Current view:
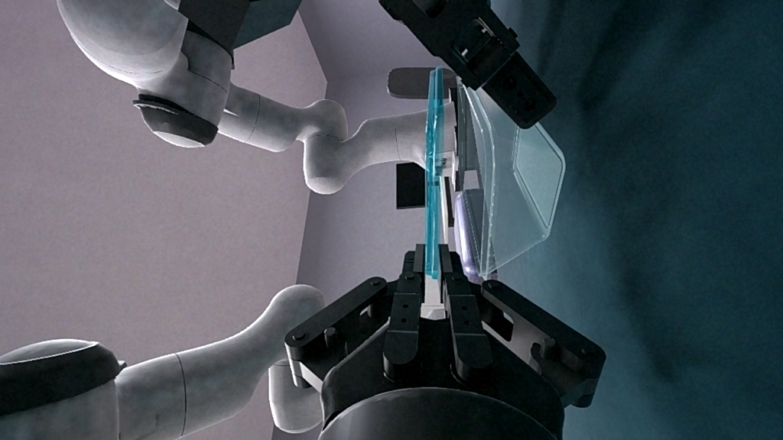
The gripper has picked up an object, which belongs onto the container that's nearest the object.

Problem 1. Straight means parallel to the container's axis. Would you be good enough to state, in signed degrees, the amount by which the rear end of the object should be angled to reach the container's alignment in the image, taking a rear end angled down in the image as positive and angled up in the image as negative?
+6°

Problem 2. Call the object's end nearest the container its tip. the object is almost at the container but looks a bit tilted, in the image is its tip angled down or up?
its tip is angled down.

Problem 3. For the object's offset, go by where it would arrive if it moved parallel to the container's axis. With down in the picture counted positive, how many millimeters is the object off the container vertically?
-2.1 mm
